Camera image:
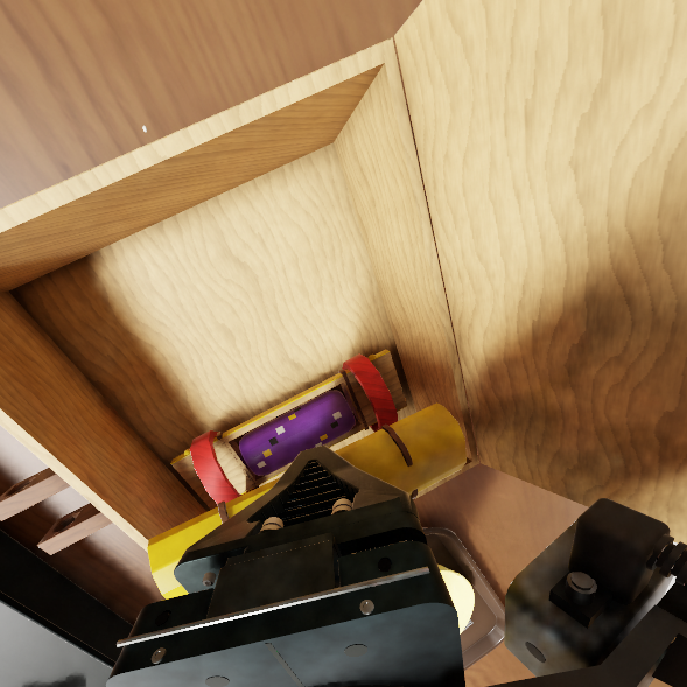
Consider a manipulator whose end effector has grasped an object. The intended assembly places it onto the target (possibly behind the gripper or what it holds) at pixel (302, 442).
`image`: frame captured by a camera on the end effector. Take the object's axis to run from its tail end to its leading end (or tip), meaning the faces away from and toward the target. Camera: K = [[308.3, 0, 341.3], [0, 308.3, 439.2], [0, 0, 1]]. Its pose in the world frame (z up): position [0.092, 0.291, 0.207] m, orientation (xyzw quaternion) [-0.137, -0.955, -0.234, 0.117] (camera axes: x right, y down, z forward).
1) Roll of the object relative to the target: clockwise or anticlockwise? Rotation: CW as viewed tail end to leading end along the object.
Clockwise
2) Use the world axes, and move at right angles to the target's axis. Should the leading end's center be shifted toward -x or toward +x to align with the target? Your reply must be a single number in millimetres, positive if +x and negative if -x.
-1
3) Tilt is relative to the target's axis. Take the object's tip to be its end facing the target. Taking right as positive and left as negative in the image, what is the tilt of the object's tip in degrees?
-5.7°
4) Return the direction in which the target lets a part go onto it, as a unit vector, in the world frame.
[0.00, 0.00, -1.00]
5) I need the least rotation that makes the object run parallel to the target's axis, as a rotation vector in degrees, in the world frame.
[1, 6, 0]
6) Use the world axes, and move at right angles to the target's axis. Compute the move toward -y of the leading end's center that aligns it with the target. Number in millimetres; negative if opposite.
12
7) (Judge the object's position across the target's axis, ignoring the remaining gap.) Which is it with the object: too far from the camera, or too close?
Too far from the camera, 12 mm.
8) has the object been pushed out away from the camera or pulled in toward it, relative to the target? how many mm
pushed out away from the camera, 12 mm
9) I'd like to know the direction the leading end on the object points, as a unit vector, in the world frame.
[0.10, -0.02, -0.99]
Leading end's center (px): (321, 495)
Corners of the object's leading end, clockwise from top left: (146, 536), (436, 399), (444, 466), (199, 596)
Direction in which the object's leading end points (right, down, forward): [-0.39, -0.40, 0.83]
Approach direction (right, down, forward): [-0.29, -0.42, 0.86]
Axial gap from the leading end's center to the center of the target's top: 40 mm
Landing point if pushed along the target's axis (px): (306, 458)
